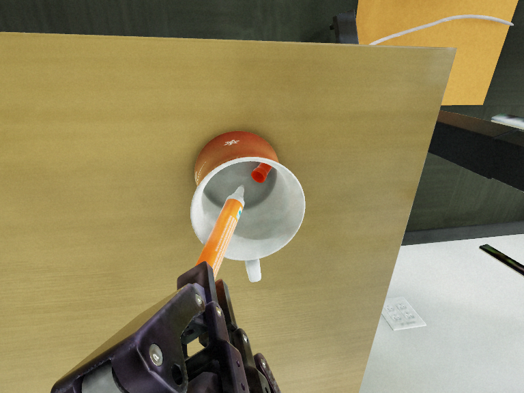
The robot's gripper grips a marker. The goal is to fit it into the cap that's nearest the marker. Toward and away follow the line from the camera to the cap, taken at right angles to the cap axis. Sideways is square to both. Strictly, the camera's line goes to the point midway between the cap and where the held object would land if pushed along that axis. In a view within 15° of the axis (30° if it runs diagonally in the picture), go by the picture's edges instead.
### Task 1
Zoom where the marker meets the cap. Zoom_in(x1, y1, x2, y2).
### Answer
zoom_in(200, 130, 300, 230)
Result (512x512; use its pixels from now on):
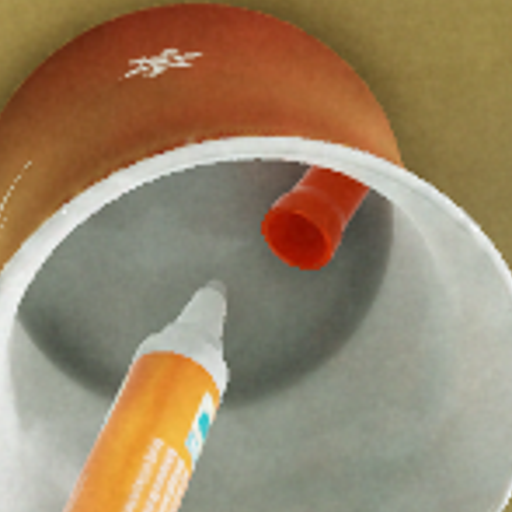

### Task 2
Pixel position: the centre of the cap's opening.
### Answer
(296, 238)

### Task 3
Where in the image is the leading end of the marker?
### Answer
(217, 285)

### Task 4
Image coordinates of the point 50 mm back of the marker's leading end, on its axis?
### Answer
(139, 466)

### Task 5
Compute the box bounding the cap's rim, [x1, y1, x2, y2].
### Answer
[267, 211, 326, 265]

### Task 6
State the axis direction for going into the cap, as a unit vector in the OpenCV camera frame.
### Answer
[0.43, -0.64, 0.64]

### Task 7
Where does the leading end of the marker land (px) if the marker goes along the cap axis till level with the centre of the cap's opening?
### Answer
(258, 232)

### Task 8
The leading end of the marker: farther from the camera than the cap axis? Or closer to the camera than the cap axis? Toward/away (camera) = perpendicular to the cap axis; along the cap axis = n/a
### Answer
farther

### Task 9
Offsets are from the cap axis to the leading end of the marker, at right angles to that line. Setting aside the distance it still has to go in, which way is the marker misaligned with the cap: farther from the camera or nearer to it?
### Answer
Farther

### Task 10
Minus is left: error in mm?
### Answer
-6.7 mm

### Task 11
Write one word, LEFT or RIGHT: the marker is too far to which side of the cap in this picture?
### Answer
LEFT

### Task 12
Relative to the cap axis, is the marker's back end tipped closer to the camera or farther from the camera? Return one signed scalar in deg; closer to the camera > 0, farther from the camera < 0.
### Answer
12
